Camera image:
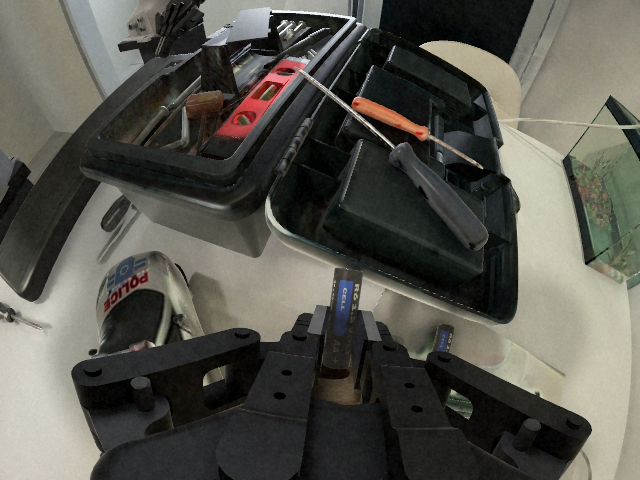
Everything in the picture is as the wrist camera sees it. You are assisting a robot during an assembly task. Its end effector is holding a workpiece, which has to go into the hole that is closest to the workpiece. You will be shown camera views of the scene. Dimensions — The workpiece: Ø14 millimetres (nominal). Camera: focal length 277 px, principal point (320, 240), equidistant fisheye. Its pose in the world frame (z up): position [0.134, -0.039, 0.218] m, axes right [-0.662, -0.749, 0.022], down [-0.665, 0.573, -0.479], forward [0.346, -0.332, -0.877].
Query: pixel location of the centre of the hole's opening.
(329, 371)
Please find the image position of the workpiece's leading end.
(335, 366)
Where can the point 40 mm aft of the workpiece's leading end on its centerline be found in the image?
(346, 288)
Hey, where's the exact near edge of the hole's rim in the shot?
(328, 379)
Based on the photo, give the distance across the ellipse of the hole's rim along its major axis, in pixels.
40 px
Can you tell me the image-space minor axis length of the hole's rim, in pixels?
15 px
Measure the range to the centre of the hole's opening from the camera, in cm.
14.1 cm
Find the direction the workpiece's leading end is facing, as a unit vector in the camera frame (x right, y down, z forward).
[-0.13, 0.99, -0.09]
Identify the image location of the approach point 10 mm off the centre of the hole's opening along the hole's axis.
(332, 352)
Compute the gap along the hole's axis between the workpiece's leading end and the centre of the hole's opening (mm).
2.1 mm
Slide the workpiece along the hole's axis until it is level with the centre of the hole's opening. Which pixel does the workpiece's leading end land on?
(334, 369)
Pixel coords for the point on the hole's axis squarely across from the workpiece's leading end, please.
(330, 367)
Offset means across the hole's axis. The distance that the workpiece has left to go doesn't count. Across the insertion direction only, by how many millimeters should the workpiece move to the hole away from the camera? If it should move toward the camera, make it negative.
-2.8 mm
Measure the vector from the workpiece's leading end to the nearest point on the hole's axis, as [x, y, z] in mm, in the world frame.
[1.1, 2.4, 2.4]
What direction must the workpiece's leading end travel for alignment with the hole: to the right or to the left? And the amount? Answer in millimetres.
left, 2.3 mm
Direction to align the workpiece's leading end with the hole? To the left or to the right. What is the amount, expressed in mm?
left, 2.3 mm
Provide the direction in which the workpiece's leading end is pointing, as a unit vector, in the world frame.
[-0.60, 0.69, -0.40]
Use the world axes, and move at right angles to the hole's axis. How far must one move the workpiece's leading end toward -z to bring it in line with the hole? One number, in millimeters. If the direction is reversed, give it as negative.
-2.4
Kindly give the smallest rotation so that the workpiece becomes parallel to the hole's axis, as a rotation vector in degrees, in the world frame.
[-1, 0, 1]
